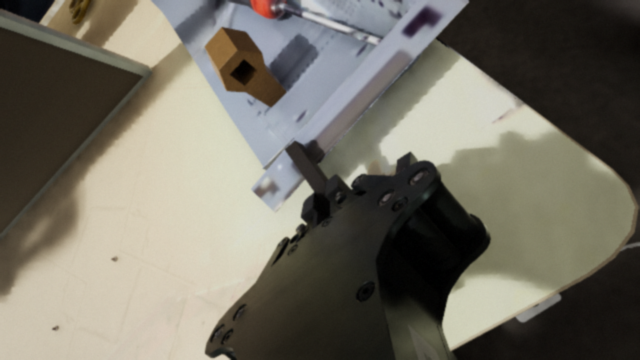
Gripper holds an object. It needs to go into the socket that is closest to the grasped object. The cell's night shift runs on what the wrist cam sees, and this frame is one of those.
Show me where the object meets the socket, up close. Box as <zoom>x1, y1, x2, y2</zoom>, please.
<zoom>160, 0, 380, 220</zoom>
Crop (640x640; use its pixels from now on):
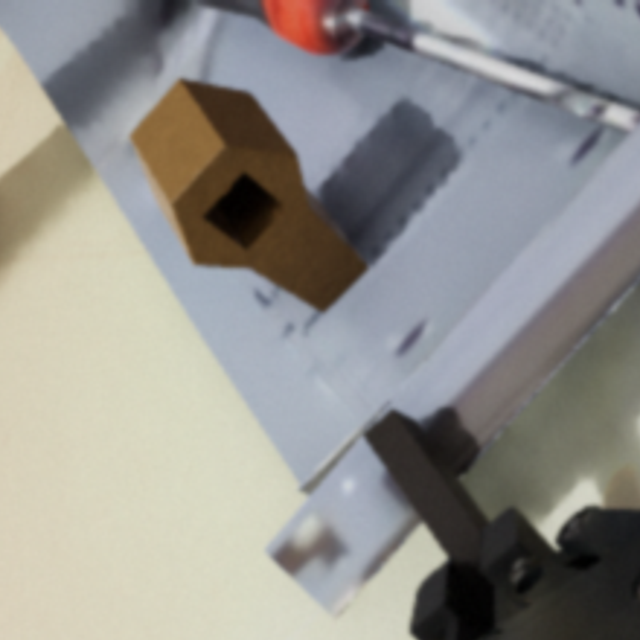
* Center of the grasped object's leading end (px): (388, 425)
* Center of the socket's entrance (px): (245, 212)
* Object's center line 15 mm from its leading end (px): (430, 487)
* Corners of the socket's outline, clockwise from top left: (244, 171), (287, 207), (246, 250), (201, 217)
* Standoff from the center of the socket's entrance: 65.7 mm
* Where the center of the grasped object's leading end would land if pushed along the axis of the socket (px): (253, 223)
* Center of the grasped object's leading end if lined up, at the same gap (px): (381, 416)
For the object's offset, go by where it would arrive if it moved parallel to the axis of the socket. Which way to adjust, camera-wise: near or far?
Near.
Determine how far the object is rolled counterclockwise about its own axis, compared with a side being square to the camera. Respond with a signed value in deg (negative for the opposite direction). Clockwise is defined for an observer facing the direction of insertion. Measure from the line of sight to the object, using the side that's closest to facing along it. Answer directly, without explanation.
16
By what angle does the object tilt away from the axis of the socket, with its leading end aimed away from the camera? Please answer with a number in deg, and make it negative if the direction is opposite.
-9
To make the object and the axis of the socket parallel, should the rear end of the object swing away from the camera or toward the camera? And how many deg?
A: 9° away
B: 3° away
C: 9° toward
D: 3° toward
C
